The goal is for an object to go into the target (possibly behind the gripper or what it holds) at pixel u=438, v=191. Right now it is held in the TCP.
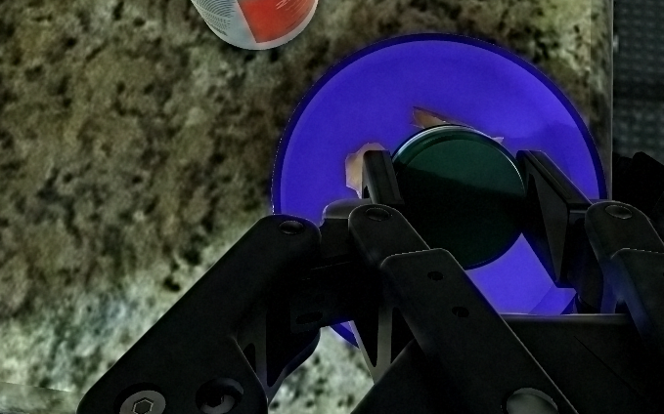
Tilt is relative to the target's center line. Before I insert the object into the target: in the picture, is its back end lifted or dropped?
Dropped
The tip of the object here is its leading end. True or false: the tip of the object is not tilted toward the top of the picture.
False
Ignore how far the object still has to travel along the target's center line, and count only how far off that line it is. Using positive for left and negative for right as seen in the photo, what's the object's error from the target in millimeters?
+1.8 mm
